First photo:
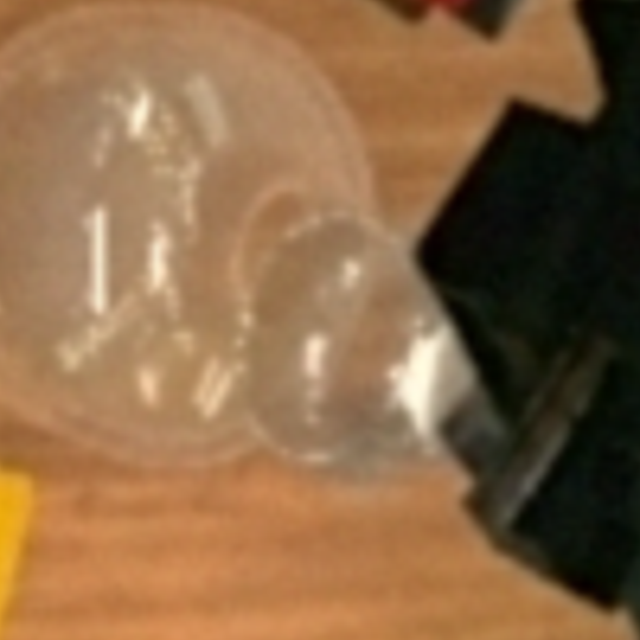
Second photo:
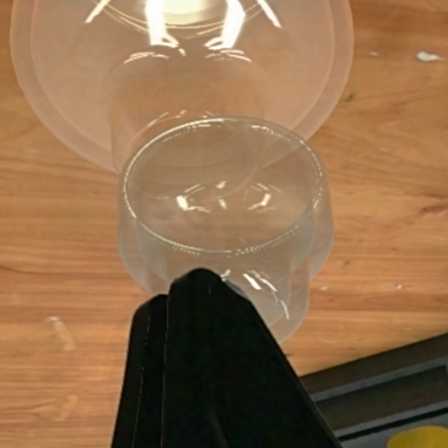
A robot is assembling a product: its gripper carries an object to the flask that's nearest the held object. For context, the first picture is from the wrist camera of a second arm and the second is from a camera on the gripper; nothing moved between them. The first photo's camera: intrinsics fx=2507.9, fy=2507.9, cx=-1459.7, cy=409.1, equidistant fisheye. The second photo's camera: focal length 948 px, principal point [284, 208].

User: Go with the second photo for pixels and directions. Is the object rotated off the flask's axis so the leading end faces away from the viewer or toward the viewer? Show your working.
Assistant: Leading end at [223, 189]
20 mm back along its center line: [229, 275]
If it were straight, that would be at [229, 279]
The difference has a component of 3.9 px toward the viewer
At about 3.27 px/mm, that's 3.9 / 3.27 = 1.2 mm
Its tail end leans asin(1.2 / 20) = 3° that way, so its leading end points away from the viewer
Answer: Away

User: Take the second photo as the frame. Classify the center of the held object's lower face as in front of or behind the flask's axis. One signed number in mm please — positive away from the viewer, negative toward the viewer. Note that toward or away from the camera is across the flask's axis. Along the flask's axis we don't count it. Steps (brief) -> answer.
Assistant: The second photo: leading end at [223, 189], flask at [189, 161]
The first photo: leading end at [328, 337], flask at [300, 262]
Let g be the gap along the axis, d the offset away from the second photo's camera, and s the offset to the right in the second photo
s ≈ 6.3 mm
In the second photo it looks 5.5 mm out along the axis: 0.75 g + 0.66 d - 0.01 s = 5.5
In the first photo it looks 9.7 mm across the axis (down is positive): -0.95 d + 0.3 s = 9.7
Solving: g = 14.7 mm, d = -8.2 mm
Answer: -8.2
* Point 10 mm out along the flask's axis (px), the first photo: [339, 271]
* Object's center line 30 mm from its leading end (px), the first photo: [453, 384]
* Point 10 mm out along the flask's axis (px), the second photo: [190, 200]
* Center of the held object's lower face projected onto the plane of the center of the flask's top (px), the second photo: [220, 132]
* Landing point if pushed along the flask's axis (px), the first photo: [272, 322]
